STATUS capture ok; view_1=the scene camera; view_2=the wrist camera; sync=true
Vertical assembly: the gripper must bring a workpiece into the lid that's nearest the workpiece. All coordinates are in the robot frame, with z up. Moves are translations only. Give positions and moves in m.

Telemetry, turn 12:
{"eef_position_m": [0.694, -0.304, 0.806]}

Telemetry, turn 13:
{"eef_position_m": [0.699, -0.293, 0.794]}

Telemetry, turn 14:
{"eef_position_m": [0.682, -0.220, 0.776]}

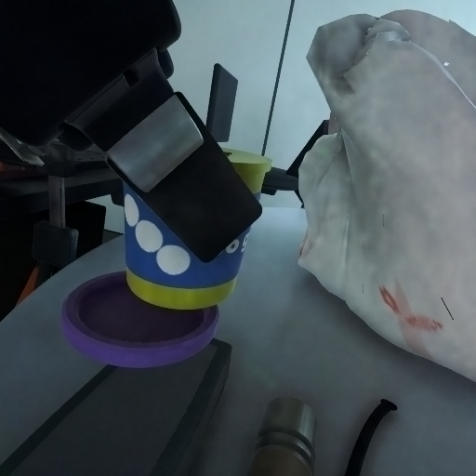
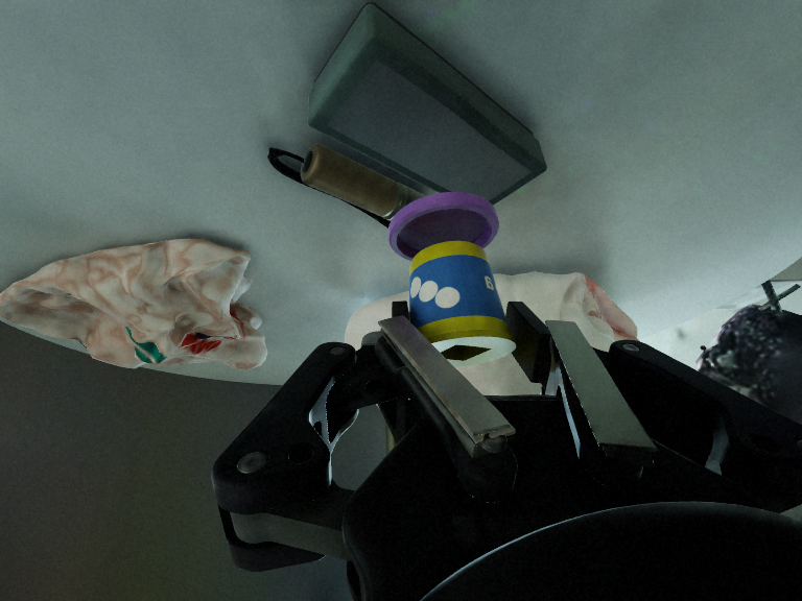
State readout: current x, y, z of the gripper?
[0.682, -0.220, 0.776]
